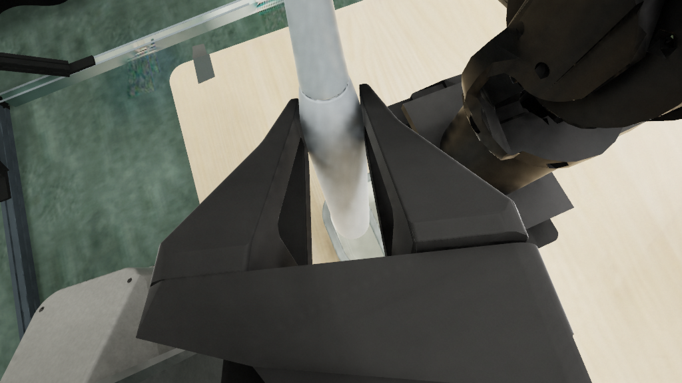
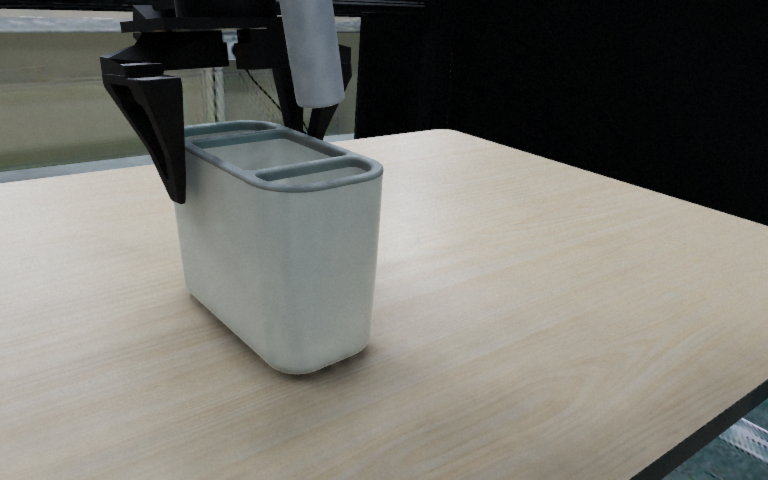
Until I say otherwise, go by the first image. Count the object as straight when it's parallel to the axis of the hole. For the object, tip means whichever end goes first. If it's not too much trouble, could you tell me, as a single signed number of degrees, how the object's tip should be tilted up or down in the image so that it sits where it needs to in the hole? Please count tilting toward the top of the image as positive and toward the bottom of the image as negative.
+9°
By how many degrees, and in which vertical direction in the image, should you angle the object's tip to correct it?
9° up
